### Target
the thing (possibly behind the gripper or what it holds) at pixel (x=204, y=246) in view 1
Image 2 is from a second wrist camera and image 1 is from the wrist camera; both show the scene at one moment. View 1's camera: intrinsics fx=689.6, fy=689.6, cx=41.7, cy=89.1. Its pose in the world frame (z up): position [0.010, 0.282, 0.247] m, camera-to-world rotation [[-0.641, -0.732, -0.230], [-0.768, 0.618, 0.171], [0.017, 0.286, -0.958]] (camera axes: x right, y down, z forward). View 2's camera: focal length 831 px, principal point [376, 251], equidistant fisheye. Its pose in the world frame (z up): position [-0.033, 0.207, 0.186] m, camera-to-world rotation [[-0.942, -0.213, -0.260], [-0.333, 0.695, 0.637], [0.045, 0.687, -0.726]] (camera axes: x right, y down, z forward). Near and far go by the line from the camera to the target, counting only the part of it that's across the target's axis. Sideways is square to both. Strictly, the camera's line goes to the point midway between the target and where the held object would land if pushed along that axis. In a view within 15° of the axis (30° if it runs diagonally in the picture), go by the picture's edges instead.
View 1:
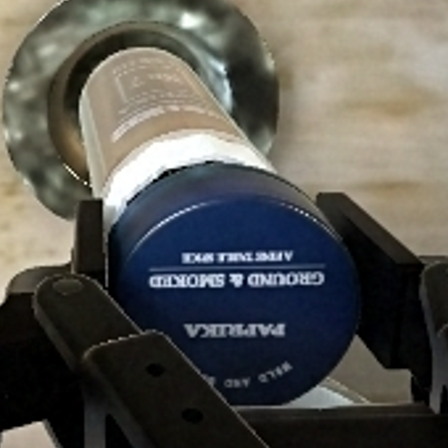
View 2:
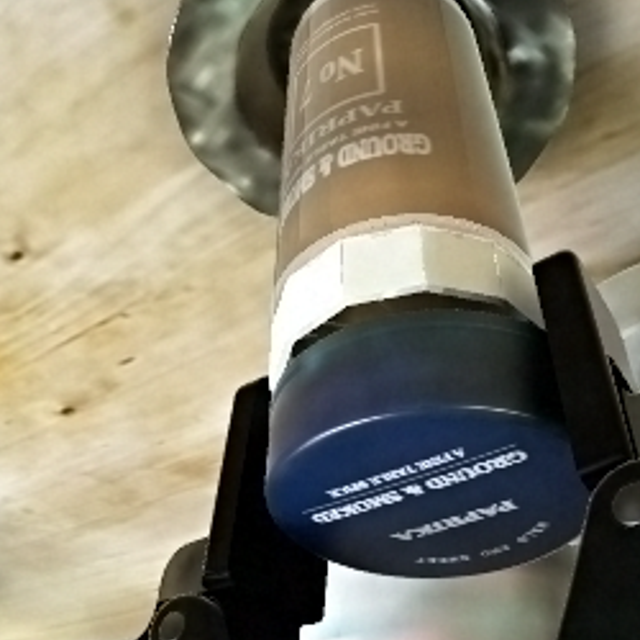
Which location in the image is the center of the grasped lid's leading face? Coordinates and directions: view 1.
[218, 271]
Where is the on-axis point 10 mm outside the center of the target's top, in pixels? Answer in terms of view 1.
[215, 269]
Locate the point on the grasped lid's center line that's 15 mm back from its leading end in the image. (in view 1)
[233, 309]
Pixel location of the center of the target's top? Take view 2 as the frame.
[414, 385]
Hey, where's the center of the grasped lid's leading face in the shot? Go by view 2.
[436, 420]
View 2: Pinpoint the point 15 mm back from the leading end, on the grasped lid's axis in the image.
[439, 504]
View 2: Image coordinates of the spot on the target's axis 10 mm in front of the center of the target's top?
[419, 437]
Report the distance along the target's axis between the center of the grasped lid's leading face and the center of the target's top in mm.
5.9 mm
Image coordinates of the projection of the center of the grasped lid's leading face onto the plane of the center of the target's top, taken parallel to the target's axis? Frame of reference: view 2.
[433, 390]
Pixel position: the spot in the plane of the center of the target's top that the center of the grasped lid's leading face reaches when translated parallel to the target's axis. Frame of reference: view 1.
[211, 257]
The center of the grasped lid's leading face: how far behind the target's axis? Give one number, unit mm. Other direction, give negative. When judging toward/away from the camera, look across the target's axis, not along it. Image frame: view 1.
3.5
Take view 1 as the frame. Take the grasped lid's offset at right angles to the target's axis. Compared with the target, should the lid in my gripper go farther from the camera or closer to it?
It should go closer to the camera.
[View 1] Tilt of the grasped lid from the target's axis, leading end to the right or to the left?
Right
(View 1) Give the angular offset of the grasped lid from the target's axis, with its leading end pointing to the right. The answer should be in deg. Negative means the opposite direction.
2
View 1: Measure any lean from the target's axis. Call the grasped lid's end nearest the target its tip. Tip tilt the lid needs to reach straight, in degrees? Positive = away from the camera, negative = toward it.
-3°
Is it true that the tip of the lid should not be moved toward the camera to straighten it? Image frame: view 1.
No
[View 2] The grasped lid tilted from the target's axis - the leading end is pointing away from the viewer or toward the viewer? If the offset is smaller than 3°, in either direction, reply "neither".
neither
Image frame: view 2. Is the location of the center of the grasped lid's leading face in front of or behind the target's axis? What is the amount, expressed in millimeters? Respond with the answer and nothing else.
Behind, 2.0 mm
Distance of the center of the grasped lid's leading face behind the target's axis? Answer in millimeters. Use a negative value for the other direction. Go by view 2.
2.0
